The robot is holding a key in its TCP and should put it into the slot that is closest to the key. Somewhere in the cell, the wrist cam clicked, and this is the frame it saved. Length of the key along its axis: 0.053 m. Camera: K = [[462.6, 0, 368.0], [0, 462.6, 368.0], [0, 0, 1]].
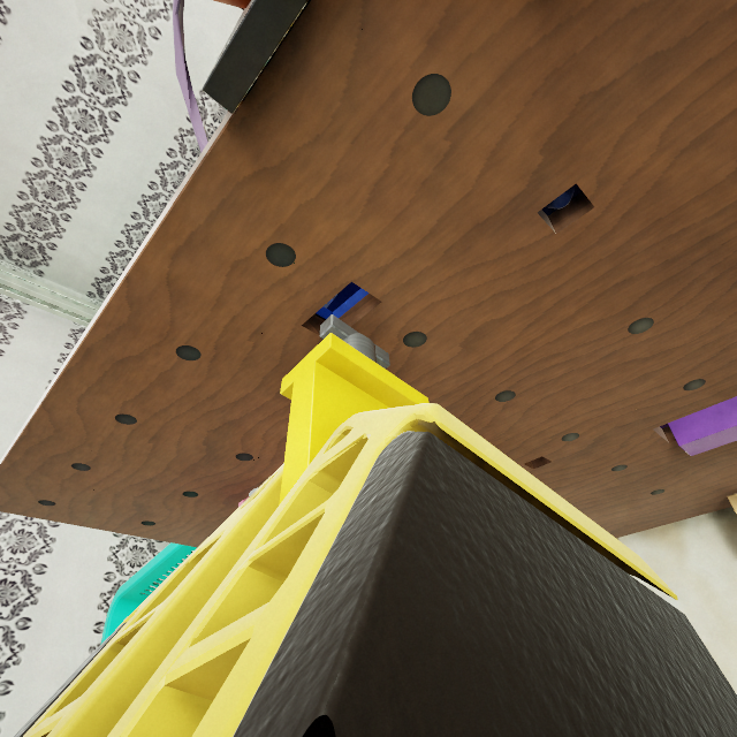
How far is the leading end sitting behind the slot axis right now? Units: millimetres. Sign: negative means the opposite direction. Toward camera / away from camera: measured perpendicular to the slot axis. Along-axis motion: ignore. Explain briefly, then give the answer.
Leading end at (355, 339), slot at (340, 313)
Gap along the axis ≈ 11.7 mm
Pushed straight in, it lands at (353, 300)
Its miss has a component of 12.9 px toward the viewer
Scale that way ≈ 3.14 px/mm
Offset = 12.9 / 3.14 = 4.1 mm
=> -4.1
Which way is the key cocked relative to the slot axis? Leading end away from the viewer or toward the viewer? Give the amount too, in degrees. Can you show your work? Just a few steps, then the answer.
Leading end at (355, 339)
10 mm back along its center line: (356, 371)
If it were straight, that would be at (357, 378)
The difference has a component of 6.1 px toward the viewer
At about 3.09 px/mm, that's 6.1 / 3.09 = 2.0 mm
Its tail end leans asin(2.0 / 10) = 12° that way, so its leading end points away from the viewer
=> 12° away
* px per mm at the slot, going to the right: 4.3
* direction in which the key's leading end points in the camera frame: [-0.04, -0.66, 0.75]
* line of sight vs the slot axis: 46°
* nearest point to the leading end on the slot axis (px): (341, 352)
